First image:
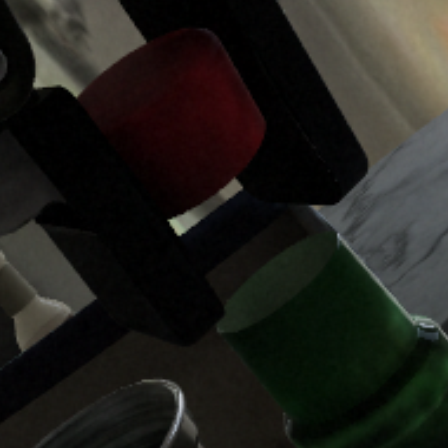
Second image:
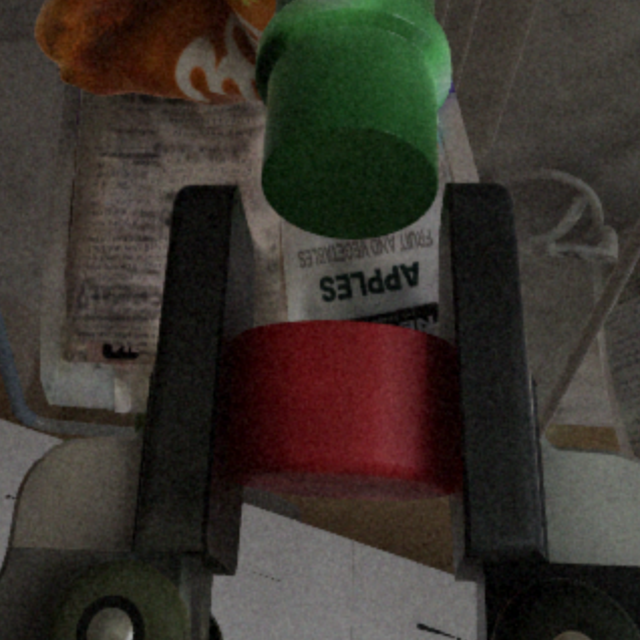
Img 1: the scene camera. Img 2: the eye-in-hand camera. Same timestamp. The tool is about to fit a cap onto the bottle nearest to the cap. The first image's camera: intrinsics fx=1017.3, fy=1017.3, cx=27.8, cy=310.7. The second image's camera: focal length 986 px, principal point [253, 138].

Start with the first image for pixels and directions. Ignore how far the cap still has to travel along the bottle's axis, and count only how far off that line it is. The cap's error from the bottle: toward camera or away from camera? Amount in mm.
Toward camera, 2.2 mm.

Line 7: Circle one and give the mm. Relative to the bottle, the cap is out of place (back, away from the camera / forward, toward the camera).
Forward, toward the camera, 2.2 mm

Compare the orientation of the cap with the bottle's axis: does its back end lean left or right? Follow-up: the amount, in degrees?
right, 6°

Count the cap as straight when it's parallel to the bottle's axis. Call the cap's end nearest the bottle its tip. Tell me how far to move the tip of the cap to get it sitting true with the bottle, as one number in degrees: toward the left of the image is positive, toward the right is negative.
-6°

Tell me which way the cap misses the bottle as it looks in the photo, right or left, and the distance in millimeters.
Right, 0.7 millimeters

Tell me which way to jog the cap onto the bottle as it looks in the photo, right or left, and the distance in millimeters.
Left, 0.7 millimeters

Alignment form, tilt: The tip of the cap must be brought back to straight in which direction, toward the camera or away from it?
The tip must be brought back 16° toward the camera.

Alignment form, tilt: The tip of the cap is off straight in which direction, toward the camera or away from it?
The tip is off straight by 16° away from the camera.
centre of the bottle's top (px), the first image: [275, 281]
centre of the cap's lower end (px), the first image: [185, 167]
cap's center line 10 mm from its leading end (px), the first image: [146, 108]
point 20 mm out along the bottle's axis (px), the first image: [183, 173]
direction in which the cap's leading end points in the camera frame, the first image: [0.57, 0.70, 0.43]
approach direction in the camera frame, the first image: [0.66, 0.73, 0.16]
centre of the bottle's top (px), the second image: [348, 187]
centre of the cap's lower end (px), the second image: [342, 349]
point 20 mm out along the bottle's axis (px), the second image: [344, 331]
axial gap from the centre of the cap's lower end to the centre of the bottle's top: 20.8 mm
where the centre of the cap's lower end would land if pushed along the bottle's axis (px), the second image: [347, 199]
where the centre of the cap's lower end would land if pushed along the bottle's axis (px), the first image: [282, 282]
